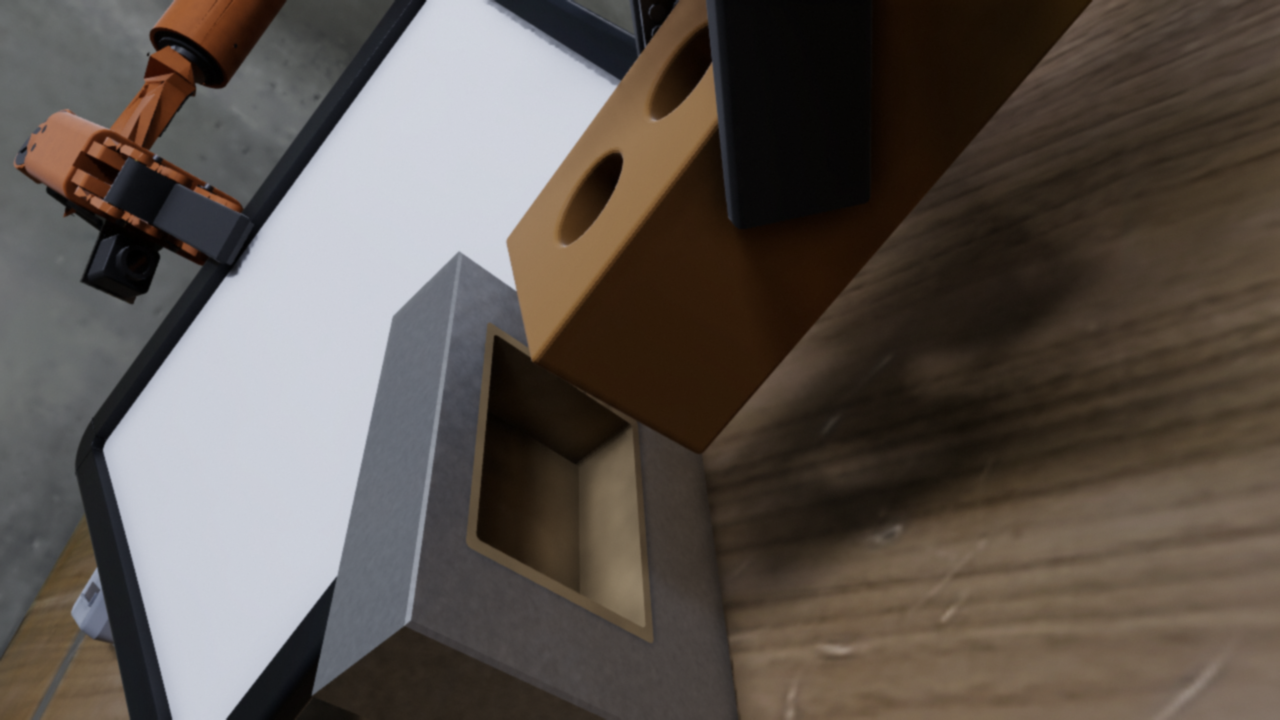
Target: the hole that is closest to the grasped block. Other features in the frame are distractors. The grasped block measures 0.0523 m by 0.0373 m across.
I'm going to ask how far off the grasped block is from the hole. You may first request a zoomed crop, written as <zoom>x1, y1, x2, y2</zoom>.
<zoom>260, 60, 920, 720</zoom>
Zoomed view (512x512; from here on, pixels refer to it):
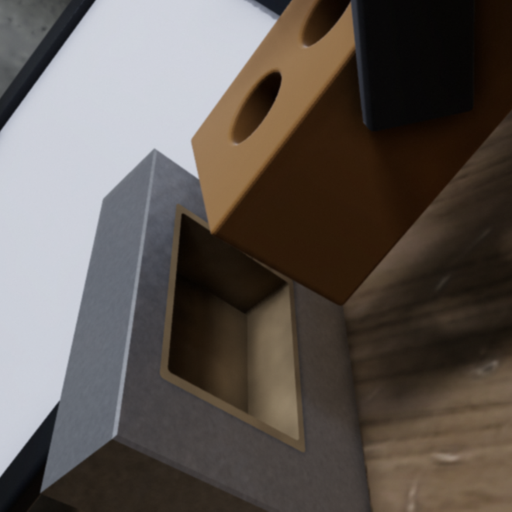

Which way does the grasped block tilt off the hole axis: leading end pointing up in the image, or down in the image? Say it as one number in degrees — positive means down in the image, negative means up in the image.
+12

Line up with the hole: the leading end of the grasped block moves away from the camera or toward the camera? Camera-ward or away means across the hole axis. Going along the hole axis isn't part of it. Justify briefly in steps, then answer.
Leading end at (259, 218), hole at (237, 320)
Gap along the axis ≈ 24.7 mm
Pushed straight in, it lands at (195, 273)
Its miss has a component of 2.3 px toward the camera
Scale that way ≈ 2.1 px/mm
Offset = 2.3 / 2.1 = 1.1 mm
Answer: away

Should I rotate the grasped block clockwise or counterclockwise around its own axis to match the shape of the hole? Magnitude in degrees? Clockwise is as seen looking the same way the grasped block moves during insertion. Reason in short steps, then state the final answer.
Across its leading end, its midline runs from (197, 182) to (317, 252)
Matched to the hole, that would run from (197, 183) to (316, 251)
So it's rolled about 1° clockwise
Answer: counterclockwise, 1°

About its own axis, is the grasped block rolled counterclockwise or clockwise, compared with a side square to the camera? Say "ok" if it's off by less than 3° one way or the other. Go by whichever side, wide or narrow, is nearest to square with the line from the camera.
counterclockwise

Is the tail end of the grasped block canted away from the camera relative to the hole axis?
yes

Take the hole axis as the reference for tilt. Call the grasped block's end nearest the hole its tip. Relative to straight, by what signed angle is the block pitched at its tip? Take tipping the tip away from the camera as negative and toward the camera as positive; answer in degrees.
+9°
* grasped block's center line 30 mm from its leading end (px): (334, 124)
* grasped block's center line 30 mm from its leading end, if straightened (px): (347, 144)
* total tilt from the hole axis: 15°
